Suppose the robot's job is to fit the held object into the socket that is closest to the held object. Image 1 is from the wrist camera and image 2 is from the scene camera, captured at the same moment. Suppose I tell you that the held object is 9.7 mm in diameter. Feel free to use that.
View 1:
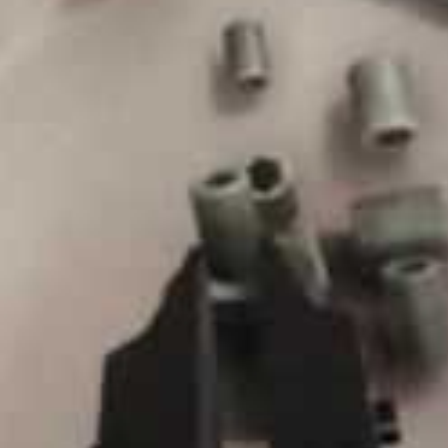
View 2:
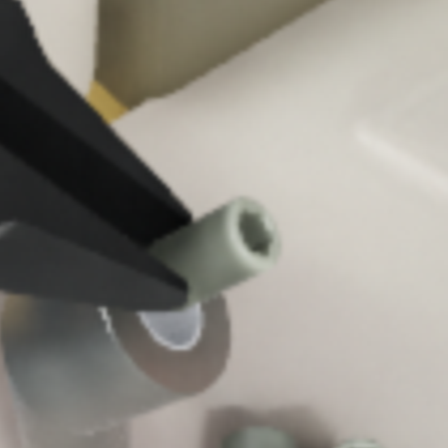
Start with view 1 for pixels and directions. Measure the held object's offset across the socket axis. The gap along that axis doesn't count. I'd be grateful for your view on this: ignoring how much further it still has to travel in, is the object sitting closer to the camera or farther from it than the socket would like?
closer
